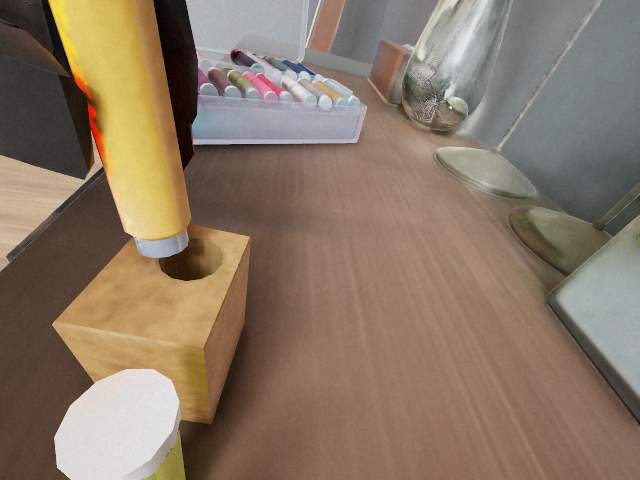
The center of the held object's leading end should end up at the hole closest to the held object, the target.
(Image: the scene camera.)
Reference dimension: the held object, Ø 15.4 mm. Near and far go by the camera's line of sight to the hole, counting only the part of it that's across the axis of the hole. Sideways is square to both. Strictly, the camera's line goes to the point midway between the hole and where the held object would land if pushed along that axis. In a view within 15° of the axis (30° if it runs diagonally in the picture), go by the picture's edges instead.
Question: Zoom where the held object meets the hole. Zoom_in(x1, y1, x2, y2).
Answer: zoom_in(0, 50, 360, 410)
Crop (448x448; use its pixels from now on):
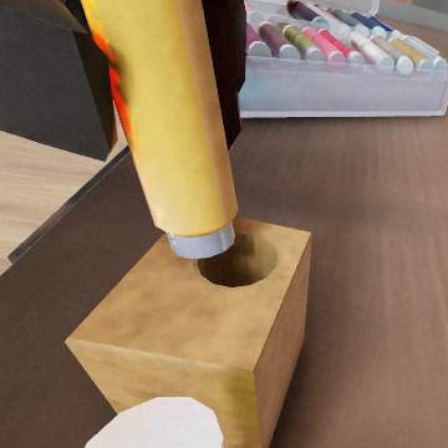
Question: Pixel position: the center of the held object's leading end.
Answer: [204, 242]
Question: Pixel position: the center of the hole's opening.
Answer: [239, 258]
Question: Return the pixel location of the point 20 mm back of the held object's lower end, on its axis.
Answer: [182, 152]
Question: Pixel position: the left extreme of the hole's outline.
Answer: [197, 265]
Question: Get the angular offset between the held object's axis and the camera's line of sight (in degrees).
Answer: 58.2
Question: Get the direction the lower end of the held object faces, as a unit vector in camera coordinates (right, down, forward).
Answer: [-0.09, 0.84, 0.54]
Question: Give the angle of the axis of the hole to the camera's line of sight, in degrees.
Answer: 44.4
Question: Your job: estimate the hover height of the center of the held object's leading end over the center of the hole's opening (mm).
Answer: 2
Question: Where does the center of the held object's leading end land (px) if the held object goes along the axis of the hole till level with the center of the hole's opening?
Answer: [205, 247]
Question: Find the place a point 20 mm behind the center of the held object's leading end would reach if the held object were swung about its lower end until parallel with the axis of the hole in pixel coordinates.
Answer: [188, 161]
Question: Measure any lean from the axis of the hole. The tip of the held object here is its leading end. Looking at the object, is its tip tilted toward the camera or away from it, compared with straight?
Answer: toward
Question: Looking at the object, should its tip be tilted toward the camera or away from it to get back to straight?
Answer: away
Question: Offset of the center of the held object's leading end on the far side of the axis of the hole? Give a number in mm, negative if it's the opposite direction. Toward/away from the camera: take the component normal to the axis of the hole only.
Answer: 5
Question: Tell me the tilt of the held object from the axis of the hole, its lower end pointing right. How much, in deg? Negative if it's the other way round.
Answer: 2.8
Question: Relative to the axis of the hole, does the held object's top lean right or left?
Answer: Left
